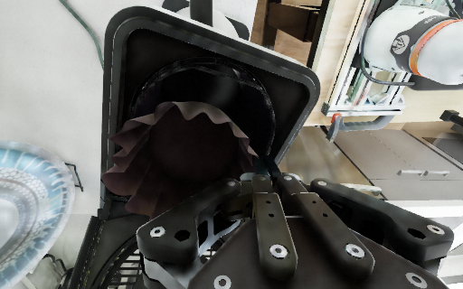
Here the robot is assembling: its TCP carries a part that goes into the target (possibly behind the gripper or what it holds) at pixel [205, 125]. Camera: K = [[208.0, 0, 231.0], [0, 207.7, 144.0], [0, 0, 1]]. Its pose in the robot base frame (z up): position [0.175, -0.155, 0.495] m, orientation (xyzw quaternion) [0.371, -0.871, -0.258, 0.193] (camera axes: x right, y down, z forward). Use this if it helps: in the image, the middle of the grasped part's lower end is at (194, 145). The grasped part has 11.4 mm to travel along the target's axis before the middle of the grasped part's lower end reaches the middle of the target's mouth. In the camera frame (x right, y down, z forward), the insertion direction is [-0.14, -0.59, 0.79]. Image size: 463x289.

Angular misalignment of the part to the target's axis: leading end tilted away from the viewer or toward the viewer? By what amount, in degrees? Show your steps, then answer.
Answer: Leading end at (194, 145)
50 mm back along its center line: (191, 170)
If it were straight, that would be at (195, 181)
The difference has a component of 9.4 px toward the viewer
At about 0.87 px/mm, that's 9.4 / 0.87 = 10.8 mm
Its tail end leans asin(10.8 / 50) = 12° that way, so its leading end points away from the viewer
Answer: 12° away
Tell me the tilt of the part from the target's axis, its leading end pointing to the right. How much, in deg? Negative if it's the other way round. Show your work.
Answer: Leading end at (194, 145)
50 mm back along its center line: (191, 170)
If it were straight, that would be at (195, 181)
The difference has a component of 2.6 px to the left
At about 1.24 px/mm, that's 2.6 / 1.24 = 2.1 mm
Its tail end leans asin(2.1 / 50) = 2° that way, so its leading end points to the right
Answer: +2
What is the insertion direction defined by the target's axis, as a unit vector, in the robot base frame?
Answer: [0.00, 0.00, -1.00]
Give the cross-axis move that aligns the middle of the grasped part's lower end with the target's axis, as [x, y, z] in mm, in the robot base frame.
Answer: [3.8, -20.5, 0.0]
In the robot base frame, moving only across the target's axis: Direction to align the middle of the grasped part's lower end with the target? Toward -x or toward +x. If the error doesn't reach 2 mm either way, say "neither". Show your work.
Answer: Move to the right ≈ 12.1 mm, along [-0.70, -0.72, 0.00]
Move away from the viewer ≈ -17.0 mm, along [-0.72, 0.70, 0.00]
x: 12.1 × -0.7 + -17.0 × -0.72 = 3.8 mm
Answer: +x
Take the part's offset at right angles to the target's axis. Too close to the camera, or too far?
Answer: Too far.
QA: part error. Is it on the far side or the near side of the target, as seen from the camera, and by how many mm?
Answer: Far side, 17.0 mm
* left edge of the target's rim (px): (136, 127)
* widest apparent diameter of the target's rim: 135 px
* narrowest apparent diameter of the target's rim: 116 px
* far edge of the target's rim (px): (207, 172)
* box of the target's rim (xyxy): [135, 56, 269, 172]
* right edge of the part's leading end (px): (238, 144)
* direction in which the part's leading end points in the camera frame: [-0.11, -0.41, 0.91]
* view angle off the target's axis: 31°
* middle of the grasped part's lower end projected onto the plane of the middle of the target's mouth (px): (194, 139)
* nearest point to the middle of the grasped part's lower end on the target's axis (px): (206, 131)
